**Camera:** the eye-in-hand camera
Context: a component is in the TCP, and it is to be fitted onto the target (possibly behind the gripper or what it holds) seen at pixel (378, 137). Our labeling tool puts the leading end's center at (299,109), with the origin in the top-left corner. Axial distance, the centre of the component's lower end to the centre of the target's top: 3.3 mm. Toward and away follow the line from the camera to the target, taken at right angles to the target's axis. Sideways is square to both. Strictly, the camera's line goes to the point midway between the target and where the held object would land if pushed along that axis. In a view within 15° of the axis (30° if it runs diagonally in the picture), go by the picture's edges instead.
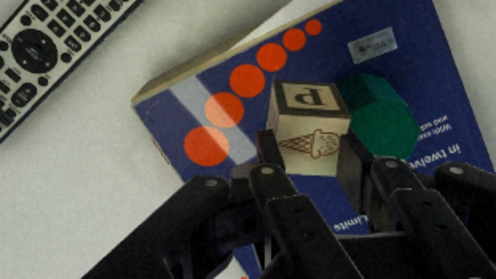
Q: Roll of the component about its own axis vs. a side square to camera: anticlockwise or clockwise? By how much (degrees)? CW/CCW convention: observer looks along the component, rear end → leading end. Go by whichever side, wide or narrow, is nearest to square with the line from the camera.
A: Clockwise, 22°
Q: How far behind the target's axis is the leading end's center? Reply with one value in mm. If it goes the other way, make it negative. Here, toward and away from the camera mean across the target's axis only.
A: -30.1
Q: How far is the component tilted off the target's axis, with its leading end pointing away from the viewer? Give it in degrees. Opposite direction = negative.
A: -8
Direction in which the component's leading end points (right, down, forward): [-0.02, -0.45, 0.89]
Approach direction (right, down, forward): [0.05, -0.35, 0.94]
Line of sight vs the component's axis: 32°
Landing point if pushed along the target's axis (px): (298,107)
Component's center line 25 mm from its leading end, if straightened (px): (303,134)
